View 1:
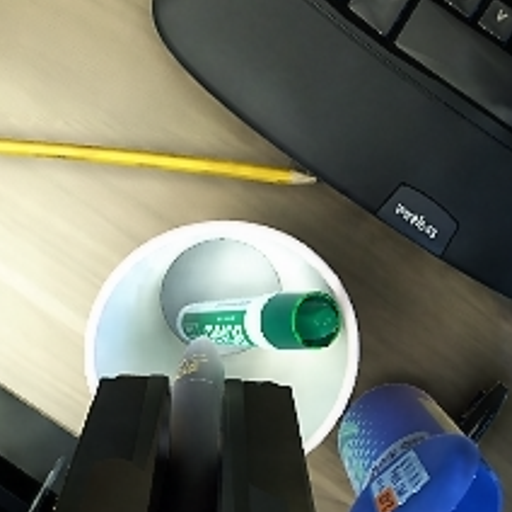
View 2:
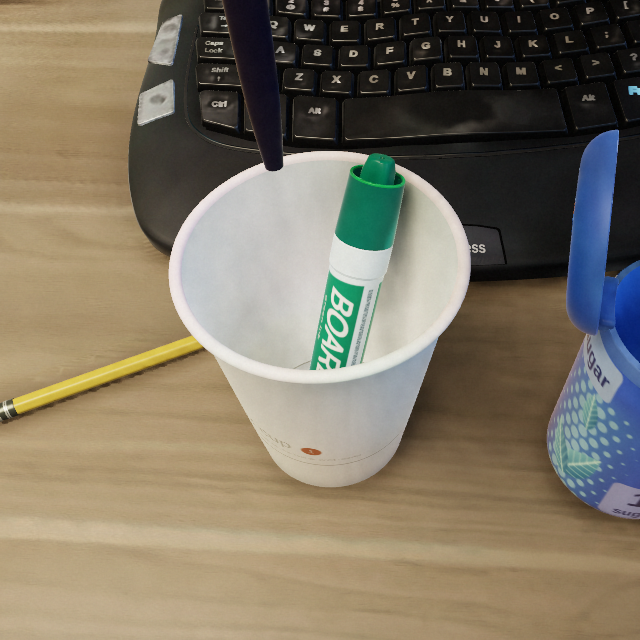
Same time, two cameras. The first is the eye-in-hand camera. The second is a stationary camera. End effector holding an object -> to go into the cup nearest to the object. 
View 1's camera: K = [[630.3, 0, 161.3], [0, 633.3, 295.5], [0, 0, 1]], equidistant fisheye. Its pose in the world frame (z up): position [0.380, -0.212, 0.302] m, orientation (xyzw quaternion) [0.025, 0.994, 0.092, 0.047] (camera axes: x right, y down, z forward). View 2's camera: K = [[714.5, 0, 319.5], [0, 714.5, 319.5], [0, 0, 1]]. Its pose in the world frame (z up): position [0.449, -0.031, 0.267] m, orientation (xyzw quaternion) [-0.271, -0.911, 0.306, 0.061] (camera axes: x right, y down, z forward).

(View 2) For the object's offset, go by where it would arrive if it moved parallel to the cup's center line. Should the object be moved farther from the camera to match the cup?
No

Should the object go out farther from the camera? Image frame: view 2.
No
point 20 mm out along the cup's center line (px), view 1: (222, 379)
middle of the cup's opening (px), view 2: (318, 251)
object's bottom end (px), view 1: (203, 345)
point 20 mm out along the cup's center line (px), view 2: (314, 202)
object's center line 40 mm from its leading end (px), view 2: (248, 23)
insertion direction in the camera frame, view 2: [0.05, 0.59, 0.81]
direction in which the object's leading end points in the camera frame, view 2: [0.10, 0.67, 0.74]
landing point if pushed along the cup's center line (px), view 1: (205, 322)
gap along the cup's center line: 27 mm
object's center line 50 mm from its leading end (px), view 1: (199, 384)

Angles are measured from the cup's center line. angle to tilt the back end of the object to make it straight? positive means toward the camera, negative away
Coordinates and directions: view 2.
+6°
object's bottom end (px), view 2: (274, 165)
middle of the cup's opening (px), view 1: (222, 360)
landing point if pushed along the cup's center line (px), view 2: (283, 233)

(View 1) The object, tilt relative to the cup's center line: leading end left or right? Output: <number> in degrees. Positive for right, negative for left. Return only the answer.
0

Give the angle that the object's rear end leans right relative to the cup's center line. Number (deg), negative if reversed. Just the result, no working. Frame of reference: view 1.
0
